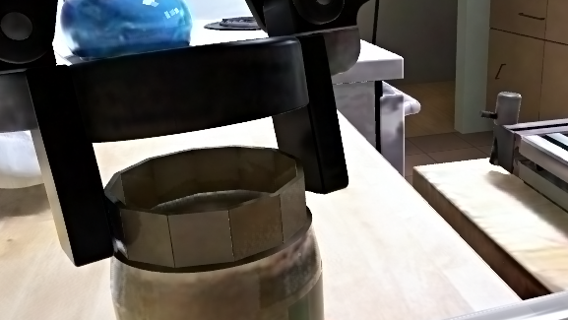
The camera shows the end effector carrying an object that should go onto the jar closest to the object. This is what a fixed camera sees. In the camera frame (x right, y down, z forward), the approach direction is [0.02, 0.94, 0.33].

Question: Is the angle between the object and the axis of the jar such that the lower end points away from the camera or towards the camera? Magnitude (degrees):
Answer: 8.4° towards
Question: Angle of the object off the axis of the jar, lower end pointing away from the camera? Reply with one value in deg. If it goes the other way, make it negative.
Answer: -8.4
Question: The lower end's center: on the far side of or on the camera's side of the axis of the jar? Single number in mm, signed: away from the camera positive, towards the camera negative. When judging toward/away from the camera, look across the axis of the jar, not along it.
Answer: 2.3
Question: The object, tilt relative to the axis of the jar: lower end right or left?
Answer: Right
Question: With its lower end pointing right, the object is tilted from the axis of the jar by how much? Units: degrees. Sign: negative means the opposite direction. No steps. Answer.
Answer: 3.8
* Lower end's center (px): [198, 122]
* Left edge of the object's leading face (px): [77, 141]
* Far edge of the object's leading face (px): [198, 111]
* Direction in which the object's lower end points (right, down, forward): [0.13, 0.97, 0.22]
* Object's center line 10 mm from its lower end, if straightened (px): [193, 76]
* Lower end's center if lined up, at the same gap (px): [201, 124]
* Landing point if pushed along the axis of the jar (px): [204, 171]
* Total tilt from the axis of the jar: 9.3°
